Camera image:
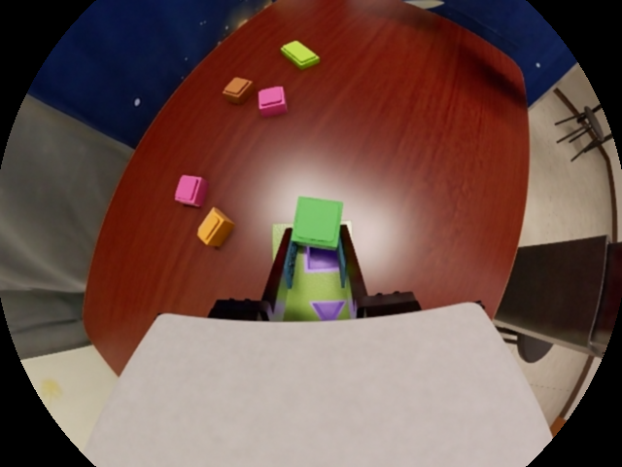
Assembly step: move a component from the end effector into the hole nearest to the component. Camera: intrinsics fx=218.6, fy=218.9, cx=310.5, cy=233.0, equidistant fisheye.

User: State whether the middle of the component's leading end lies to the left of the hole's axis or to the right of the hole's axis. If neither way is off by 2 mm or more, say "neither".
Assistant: left
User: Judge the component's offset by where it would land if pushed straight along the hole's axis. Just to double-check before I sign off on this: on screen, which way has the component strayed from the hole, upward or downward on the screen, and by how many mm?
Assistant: Upward, 17.0 mm
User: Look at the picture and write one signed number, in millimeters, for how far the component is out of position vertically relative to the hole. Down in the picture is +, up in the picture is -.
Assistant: -17.0 mm
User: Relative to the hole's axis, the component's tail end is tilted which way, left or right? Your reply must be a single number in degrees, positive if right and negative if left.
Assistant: 0
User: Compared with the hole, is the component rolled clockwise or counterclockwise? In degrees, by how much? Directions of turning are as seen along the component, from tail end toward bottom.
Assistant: clockwise, 11 deg
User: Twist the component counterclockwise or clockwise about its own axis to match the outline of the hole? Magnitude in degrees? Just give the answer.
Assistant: counterclockwise, 11 deg
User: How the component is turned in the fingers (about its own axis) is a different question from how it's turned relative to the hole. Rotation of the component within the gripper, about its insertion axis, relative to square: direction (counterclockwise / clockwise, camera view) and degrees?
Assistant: clockwise, 12°
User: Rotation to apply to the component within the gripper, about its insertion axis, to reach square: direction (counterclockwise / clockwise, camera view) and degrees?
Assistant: counterclockwise, 12°
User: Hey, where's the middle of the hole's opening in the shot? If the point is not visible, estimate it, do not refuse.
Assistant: [326, 249]
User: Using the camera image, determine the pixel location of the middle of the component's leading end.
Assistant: [319, 229]
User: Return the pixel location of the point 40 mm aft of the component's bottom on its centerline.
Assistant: [317, 220]
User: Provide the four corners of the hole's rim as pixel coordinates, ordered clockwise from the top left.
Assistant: [306, 231], [343, 229], [345, 267], [307, 269]
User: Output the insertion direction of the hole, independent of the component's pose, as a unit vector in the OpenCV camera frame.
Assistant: [0.08, 0.12, 0.99]
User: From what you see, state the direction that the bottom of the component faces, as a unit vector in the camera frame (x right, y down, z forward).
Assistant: [0.08, 0.13, 0.99]
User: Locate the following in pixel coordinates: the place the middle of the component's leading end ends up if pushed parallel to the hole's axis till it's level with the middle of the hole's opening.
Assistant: [319, 229]
